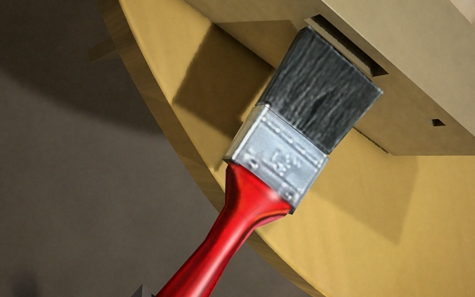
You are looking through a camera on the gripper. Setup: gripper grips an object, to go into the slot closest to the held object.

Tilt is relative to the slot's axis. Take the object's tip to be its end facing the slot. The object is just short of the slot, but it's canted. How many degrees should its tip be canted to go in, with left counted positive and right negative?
+12°
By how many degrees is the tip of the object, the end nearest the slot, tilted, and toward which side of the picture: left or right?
12° to the right
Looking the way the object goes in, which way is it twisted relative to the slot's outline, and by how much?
Counterclockwise, 12°
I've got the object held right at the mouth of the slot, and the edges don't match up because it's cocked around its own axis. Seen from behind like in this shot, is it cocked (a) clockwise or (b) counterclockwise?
b
